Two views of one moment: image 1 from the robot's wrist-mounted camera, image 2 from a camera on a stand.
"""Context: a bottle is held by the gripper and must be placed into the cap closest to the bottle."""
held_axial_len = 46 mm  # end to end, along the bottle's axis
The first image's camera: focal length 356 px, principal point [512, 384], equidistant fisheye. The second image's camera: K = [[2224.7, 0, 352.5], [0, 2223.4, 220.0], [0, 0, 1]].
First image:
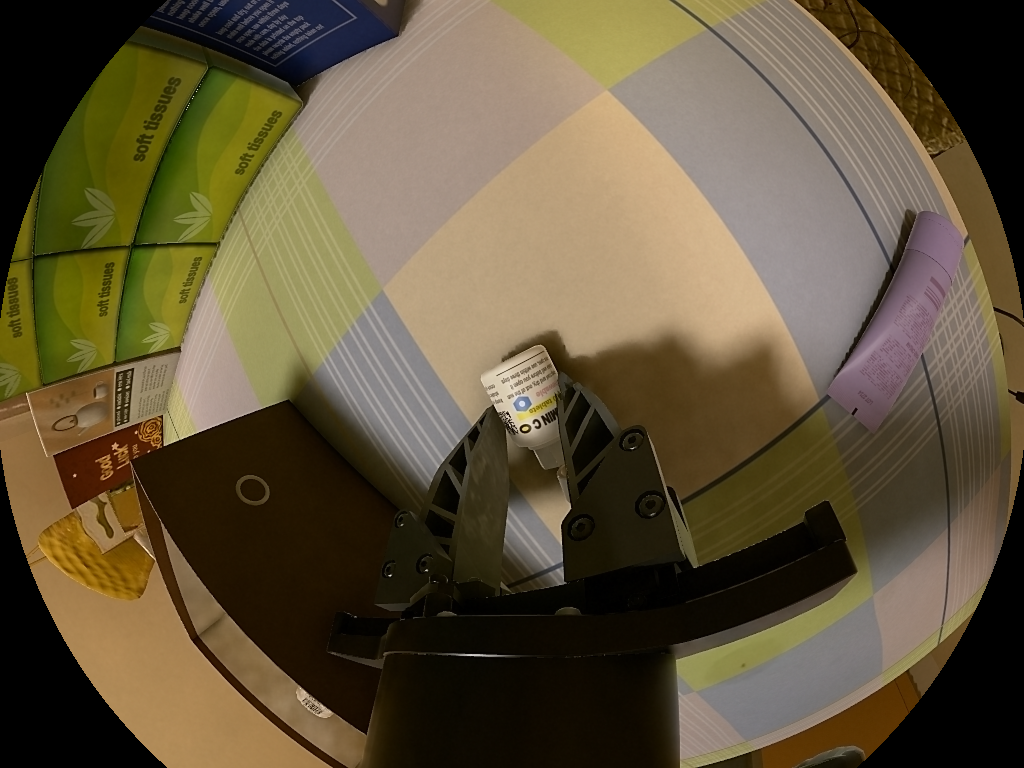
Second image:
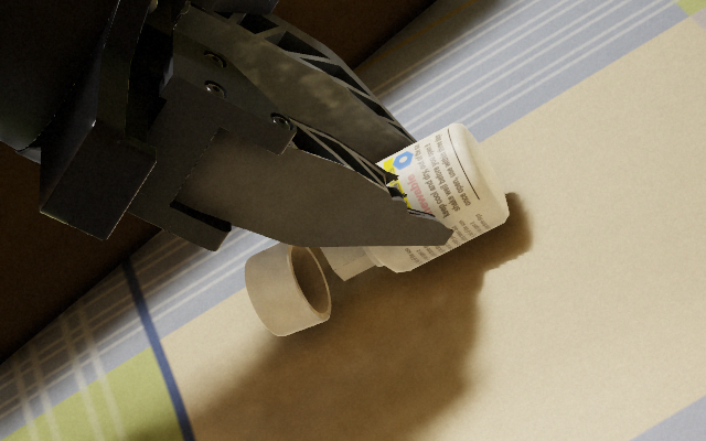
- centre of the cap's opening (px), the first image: [583, 465]
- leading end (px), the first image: [560, 458]
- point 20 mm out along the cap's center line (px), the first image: [568, 421]
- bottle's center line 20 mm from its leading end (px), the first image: [539, 415]
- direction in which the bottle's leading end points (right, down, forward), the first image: [0.46, 0.89, 0.07]
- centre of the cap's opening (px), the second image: [310, 278]
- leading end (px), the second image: [329, 249]
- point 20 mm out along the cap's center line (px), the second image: [378, 249]
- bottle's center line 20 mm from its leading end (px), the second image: [397, 214]
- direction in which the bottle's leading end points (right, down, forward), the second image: [-0.87, 0.45, 0.20]
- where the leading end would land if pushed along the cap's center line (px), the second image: [310, 258]
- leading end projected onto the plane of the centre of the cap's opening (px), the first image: [564, 470]
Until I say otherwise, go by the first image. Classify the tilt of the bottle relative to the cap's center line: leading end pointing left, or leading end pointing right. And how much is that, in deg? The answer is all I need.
7.7 degrees right
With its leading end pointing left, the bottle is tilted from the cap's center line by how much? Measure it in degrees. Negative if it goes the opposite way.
-7.7
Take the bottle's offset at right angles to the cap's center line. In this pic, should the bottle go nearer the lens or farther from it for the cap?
Nearer
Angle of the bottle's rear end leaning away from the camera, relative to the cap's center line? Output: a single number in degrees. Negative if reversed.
+1.5
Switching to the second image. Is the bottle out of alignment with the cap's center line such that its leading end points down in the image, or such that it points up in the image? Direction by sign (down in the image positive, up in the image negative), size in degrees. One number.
+4.5
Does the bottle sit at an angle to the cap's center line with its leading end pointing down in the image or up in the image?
down
